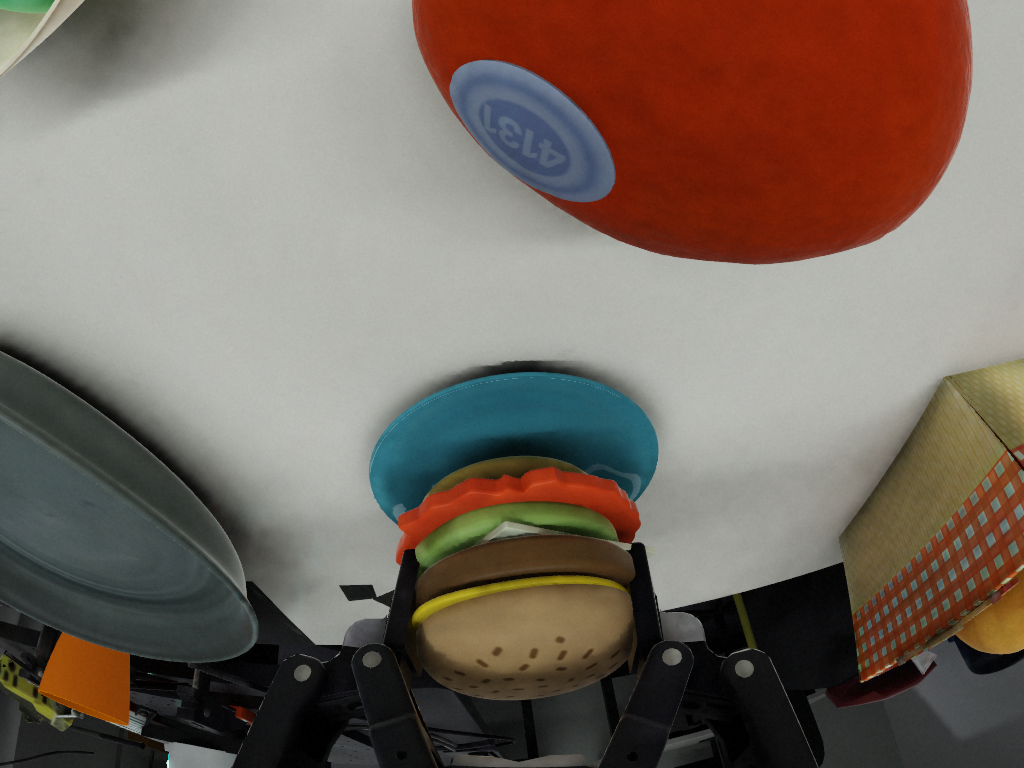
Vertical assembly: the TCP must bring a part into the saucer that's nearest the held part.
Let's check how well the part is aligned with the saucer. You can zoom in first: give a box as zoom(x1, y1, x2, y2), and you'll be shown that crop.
zoom(250, 198, 820, 768)
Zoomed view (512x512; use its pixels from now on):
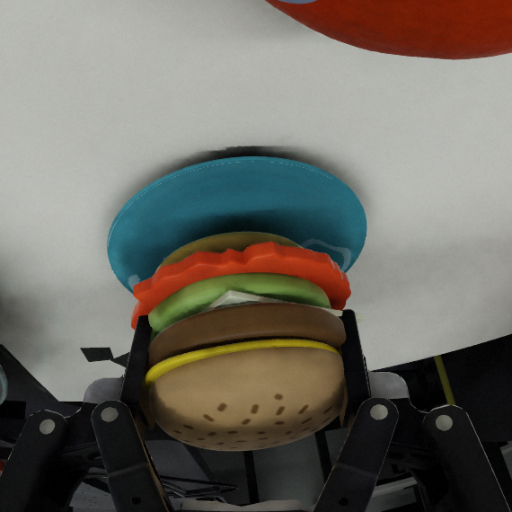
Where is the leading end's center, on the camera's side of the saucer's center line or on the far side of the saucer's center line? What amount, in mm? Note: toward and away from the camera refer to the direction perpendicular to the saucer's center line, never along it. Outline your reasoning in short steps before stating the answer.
Leading end at [233, 275], saucer at [242, 256]
Gap along the axis ≈ 3.2 mm
Pushed straight in, it lands at [232, 268]
Its miss has a component of 11.5 px away from the camera
Scale that way ≈ 1.48 px/mm
Offset = 11.5 / 1.48 = 7.8 mm
So: Far side, 7.8 mm
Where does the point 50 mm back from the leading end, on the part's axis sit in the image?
[249, 399]
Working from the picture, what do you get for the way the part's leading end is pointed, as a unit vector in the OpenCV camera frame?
[-0.10, -0.69, 0.72]
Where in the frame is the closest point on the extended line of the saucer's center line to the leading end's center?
[243, 262]
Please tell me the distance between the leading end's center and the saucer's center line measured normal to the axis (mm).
8.8 mm
